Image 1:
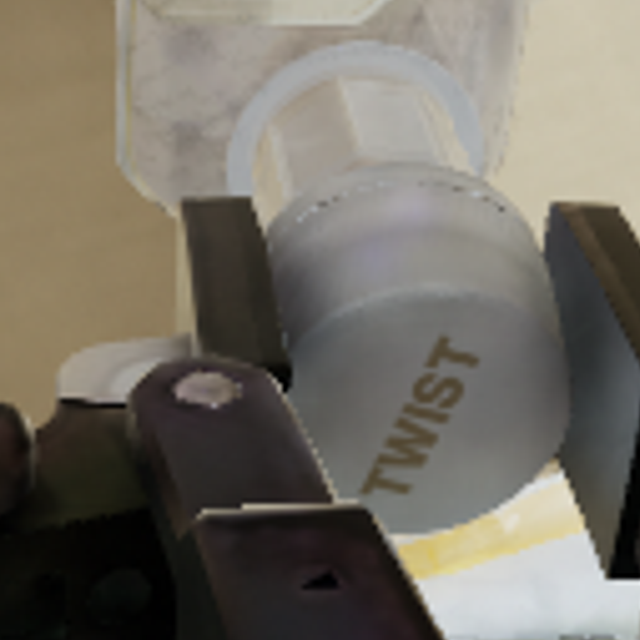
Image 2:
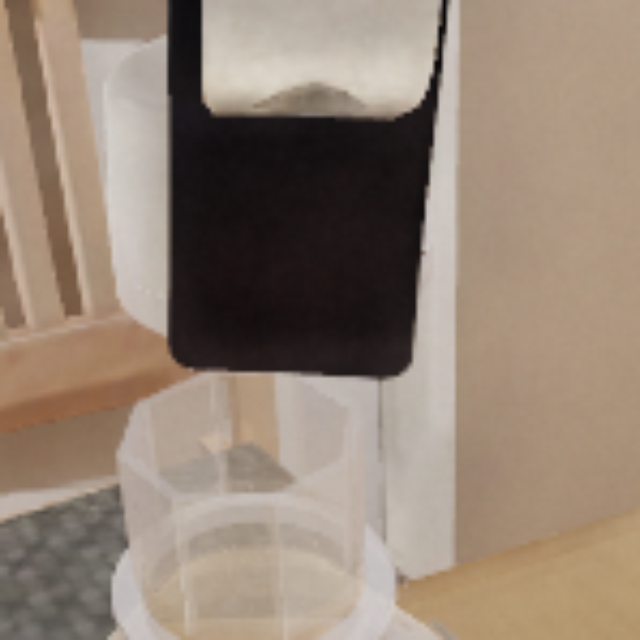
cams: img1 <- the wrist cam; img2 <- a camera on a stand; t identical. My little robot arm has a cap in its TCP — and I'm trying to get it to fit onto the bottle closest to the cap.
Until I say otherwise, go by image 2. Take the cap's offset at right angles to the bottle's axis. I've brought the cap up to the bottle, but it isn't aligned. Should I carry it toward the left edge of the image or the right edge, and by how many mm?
The left edge, 5 mm

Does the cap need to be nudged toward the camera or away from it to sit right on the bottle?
Toward it
